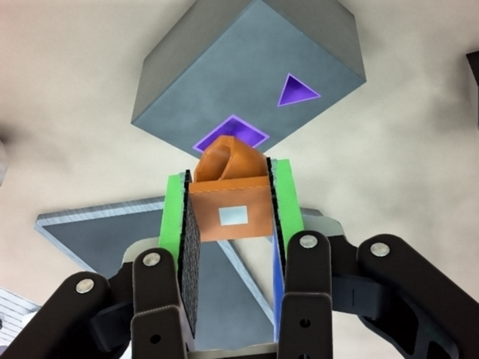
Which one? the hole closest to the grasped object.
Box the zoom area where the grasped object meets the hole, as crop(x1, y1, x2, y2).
crop(120, 70, 380, 330)
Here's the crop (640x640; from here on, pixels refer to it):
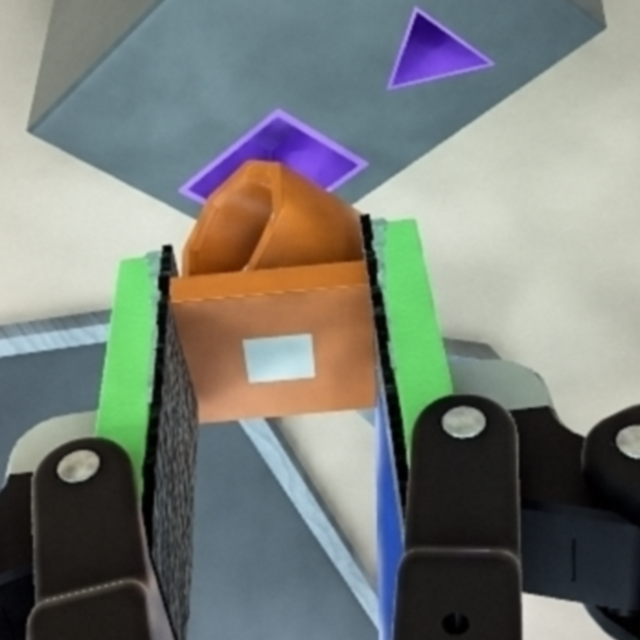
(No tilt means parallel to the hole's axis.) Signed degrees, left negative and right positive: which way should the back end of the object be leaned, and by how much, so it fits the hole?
-4.3°
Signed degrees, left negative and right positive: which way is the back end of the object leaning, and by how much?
+4.3°
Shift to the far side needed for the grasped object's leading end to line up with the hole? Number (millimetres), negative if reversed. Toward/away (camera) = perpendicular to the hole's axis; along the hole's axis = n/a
8.7
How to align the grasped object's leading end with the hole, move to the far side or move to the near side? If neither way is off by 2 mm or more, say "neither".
far side
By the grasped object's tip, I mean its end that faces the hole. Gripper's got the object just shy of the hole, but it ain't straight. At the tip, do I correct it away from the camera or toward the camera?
Toward
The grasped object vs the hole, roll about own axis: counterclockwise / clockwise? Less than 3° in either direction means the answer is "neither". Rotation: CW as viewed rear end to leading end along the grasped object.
neither
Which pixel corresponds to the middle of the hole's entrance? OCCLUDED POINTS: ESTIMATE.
(271, 177)
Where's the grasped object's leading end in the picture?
(269, 202)
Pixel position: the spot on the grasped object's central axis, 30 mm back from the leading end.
(278, 340)
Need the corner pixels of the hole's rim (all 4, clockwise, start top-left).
(187, 189), (277, 116), (358, 165), (266, 231)
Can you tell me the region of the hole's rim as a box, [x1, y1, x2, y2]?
[187, 116, 358, 231]
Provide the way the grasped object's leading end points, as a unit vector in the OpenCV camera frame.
[-0.06, -0.72, 0.69]
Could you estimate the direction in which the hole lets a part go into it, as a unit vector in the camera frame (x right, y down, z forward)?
[0.02, -0.81, 0.59]
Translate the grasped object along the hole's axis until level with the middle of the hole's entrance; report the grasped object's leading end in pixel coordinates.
(272, 144)
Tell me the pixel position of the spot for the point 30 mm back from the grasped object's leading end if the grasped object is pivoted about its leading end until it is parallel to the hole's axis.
(262, 357)
